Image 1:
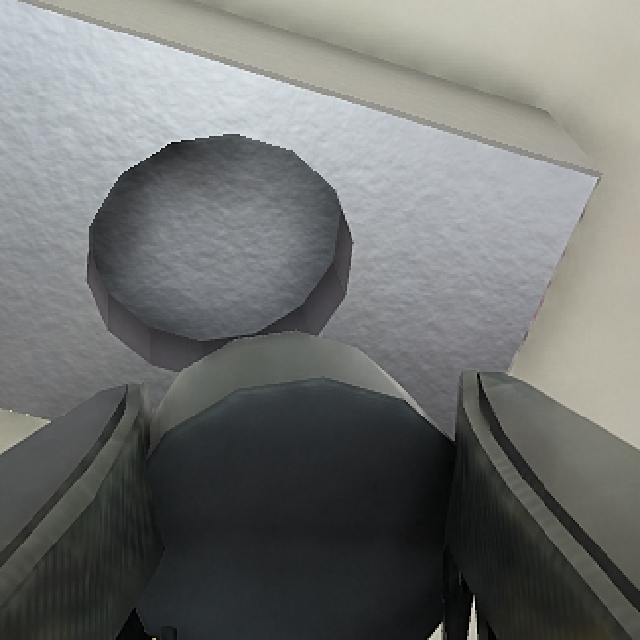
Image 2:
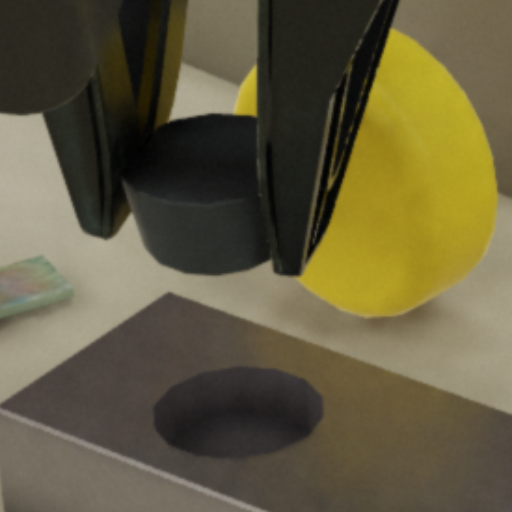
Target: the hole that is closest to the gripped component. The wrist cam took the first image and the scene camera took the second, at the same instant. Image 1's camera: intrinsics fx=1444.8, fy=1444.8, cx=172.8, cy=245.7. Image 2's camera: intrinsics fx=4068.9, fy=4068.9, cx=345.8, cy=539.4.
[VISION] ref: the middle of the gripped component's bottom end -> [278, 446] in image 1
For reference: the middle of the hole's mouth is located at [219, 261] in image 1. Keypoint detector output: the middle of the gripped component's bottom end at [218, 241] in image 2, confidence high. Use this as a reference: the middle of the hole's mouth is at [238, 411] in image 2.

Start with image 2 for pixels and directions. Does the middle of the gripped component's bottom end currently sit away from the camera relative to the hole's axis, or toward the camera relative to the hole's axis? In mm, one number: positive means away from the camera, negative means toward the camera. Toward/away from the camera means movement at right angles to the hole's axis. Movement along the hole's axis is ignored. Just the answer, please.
5
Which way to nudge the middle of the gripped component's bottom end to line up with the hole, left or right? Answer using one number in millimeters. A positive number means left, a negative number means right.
-1
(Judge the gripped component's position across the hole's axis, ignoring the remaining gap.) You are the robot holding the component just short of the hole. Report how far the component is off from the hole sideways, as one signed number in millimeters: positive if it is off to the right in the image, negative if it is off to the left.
-1 mm
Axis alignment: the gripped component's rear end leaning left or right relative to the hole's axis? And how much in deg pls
left, 1°
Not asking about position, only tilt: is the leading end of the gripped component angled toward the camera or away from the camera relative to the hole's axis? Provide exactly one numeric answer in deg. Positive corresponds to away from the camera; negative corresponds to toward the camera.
1
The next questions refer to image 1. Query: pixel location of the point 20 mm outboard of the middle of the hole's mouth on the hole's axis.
[240, 380]
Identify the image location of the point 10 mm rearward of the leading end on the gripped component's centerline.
[296, 528]
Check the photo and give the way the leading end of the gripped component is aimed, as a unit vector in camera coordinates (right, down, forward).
[-0.04, -0.38, 0.92]
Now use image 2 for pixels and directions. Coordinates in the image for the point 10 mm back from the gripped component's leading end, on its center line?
[212, 171]
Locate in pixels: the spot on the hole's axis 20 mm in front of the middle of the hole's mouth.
[226, 274]
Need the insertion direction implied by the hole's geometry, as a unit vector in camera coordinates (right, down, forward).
[0.05, 0.83, 0.56]
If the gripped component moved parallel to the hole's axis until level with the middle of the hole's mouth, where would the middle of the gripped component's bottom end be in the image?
[230, 392]
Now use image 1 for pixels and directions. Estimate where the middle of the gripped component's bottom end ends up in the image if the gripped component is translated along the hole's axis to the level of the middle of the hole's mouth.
[249, 305]
